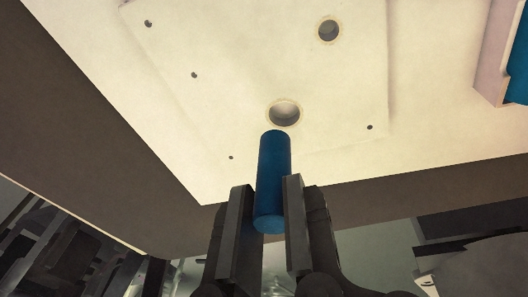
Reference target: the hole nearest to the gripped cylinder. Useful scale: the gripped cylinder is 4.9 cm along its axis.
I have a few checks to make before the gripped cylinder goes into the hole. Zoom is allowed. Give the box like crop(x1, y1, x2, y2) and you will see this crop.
crop(150, 60, 360, 270)
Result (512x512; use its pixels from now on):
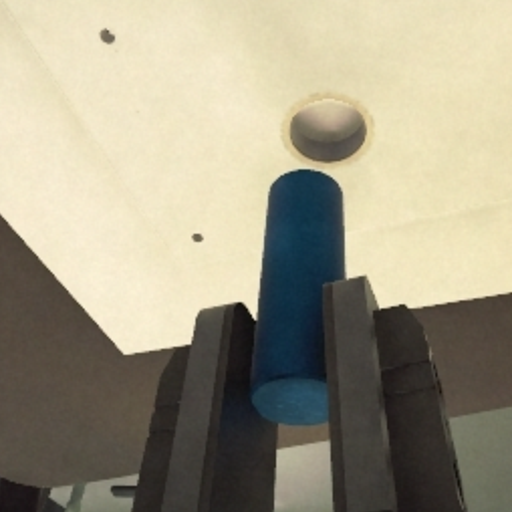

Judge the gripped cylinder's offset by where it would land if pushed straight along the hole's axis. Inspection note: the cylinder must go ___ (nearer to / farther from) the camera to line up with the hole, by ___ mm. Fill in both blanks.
Nearer to, 2 mm

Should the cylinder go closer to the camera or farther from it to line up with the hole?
Closer

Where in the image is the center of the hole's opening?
x=327, y=132

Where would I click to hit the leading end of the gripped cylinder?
x=305, y=196

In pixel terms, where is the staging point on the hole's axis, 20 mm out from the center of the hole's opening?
x=327, y=188

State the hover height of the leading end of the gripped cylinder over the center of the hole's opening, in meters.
0.020 m

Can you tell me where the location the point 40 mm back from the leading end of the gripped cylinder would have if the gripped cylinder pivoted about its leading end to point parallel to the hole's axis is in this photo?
x=297, y=354

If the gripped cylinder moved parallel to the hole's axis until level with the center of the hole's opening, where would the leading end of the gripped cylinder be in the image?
x=308, y=140

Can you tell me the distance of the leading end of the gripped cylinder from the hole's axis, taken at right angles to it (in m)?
0.005 m
